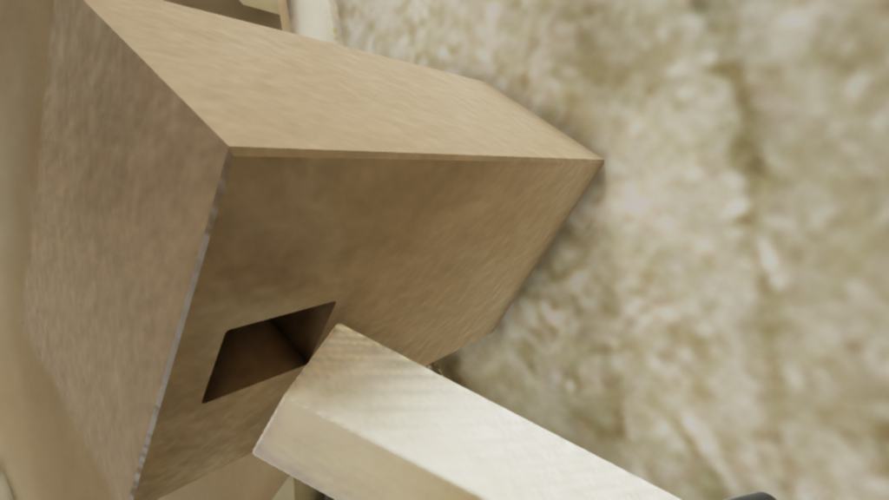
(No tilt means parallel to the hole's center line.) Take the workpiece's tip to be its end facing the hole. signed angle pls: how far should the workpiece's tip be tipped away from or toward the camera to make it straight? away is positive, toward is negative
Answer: +18°
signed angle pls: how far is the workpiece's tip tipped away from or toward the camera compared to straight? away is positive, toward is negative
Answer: -18°
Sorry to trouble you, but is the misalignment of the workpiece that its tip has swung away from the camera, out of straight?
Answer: No
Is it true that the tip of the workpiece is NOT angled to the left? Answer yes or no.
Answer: no
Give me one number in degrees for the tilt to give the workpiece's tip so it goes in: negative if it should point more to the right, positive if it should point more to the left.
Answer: -21°
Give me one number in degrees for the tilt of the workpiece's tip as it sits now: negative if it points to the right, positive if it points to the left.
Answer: +21°
